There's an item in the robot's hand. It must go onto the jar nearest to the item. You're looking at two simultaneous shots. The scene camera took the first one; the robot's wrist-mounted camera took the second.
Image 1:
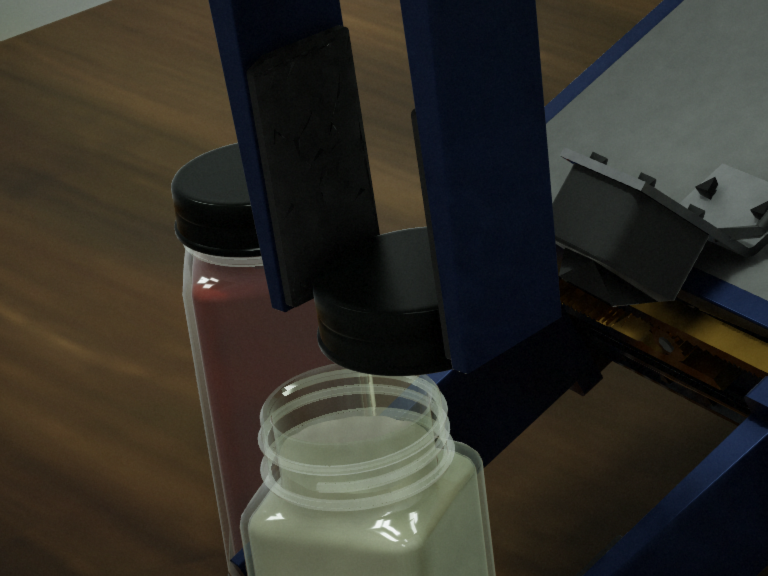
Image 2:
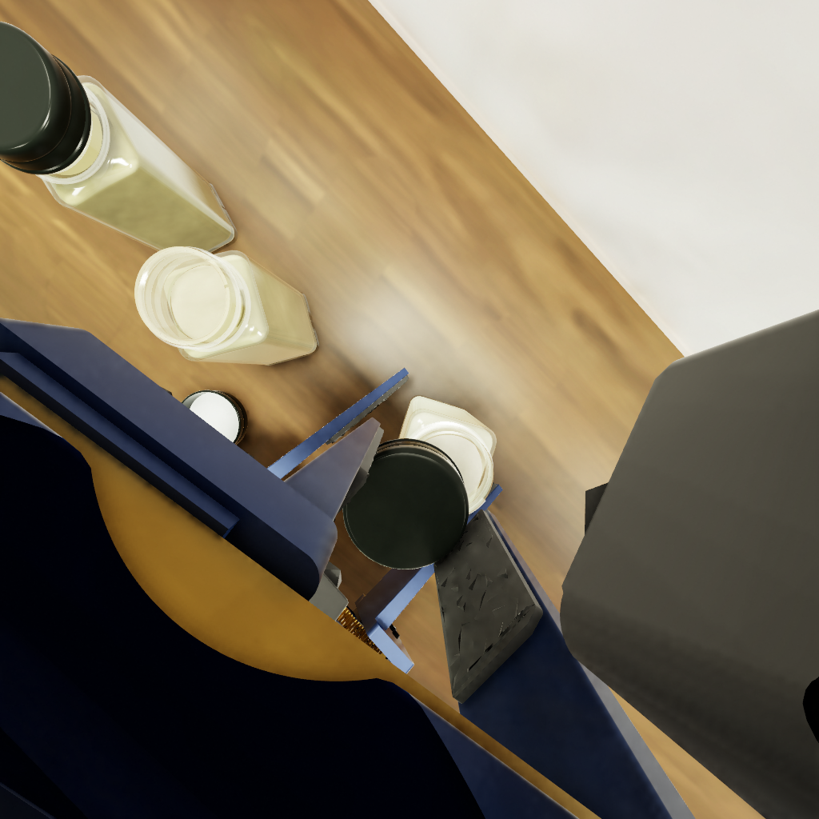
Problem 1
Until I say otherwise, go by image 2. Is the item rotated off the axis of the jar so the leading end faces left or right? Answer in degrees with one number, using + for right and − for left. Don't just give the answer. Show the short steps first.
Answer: Leading end at (405, 496)
10 mm back along its center line: (405, 507)
If it were straight, that would be at (405, 507)
The difference has a component of 0.7 px right
At about 3.13 px/mm, that's 0.7 / 3.13 = 0.2 mm
Its tail end leans asin(0.2 / 10) = 1° that way, so its leading end points left
Answer: -1
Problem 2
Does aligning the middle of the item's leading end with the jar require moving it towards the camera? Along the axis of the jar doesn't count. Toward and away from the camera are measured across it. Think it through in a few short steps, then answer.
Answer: Image 2: leading end at (405, 496), jar at (447, 475)
Image 1: leading end at (423, 326), jar at (349, 401)
Let g be the gap along the axis, d the offset away from image 2's camera, and s the offset to the right in image 2
s ≈ -16.1 mm
In image 2 it looks 2.5 mm out along the axis: 0.3 g + 0.94 d + 0.18 s = 2.5
In image 1 it looks 12.4 mm out along the axis: 0.88 g + 0.47 d + 0.02 s = 12.4
Solving: g = 13.7 mm, d = 1.4 mm
Answer: Yes
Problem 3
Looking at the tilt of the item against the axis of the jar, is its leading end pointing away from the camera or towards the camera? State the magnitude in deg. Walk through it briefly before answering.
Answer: If it were straight, the item would be seen about 20° from end-on
It's seen about 20° from end-on
Its tail end leans 20 - 20 = 0°
Answer: 0°
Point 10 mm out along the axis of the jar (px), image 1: (343, 356)
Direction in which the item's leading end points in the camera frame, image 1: [0.14, 0.89, 0.43]
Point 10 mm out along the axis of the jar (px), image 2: (450, 483)
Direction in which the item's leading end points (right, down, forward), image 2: [-0.01, -0.11, 0.99]
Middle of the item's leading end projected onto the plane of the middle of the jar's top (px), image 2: (406, 483)
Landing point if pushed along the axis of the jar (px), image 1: (430, 388)
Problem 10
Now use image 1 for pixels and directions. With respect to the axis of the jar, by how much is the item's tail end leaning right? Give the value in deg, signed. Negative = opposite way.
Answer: -1
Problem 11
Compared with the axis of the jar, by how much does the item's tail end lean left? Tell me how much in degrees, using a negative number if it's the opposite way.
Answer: 1
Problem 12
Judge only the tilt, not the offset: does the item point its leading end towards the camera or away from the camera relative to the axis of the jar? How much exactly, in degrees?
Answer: 0°
